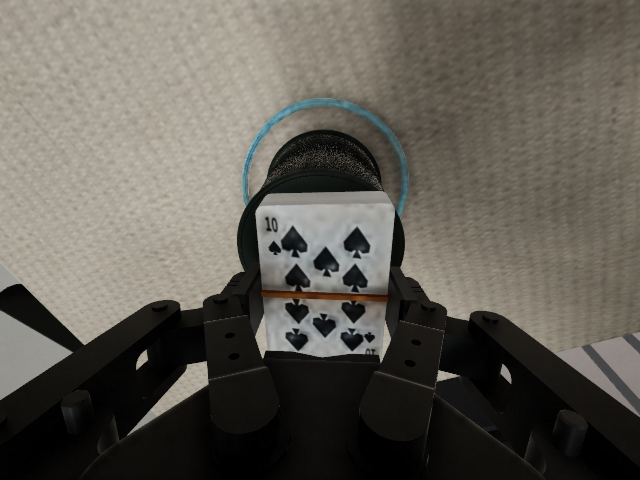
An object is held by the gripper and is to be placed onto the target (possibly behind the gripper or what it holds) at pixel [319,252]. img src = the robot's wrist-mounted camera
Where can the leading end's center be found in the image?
(325, 275)
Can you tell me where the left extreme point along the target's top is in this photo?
(236, 246)
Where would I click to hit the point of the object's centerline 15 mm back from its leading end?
(325, 291)
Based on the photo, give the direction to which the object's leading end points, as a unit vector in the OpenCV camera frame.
[0.04, -0.40, 0.91]
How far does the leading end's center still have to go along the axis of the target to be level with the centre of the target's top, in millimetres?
9.0 mm
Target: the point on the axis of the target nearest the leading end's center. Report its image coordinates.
(319, 261)
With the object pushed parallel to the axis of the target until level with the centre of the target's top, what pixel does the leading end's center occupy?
(326, 265)
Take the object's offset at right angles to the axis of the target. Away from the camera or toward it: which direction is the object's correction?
Toward the camera.
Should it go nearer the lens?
Yes
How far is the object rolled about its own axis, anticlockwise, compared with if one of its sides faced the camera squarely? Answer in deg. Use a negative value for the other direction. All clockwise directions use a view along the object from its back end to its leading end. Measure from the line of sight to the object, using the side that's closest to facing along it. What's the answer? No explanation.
3
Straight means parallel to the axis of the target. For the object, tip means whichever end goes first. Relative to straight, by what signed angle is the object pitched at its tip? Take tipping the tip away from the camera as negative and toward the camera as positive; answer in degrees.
-5°
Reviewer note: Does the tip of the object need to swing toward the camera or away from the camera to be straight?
The tip needs to swing 5° toward the camera.
